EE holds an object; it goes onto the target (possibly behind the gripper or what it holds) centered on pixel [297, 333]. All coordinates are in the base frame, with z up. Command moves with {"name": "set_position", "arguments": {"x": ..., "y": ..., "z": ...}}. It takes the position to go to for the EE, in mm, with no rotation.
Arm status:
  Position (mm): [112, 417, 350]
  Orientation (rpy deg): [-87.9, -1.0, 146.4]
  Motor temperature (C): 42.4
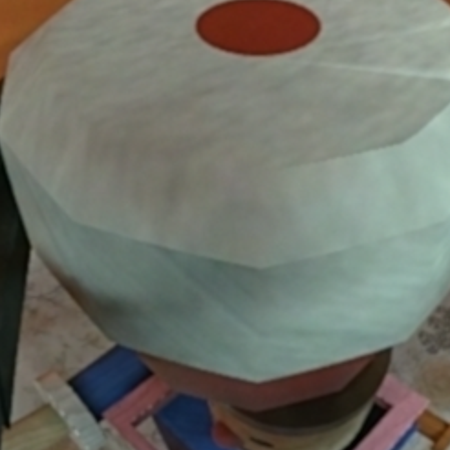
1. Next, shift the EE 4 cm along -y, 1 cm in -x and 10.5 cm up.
{"name": "set_position", "arguments": {"x": 102, "y": 377, "z": 455}}
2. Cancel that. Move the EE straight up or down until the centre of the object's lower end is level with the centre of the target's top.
{"name": "set_position", "arguments": {"x": 112, "y": 417, "z": 326}}
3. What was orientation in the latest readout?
[-87.9, -1.0, 146.4]
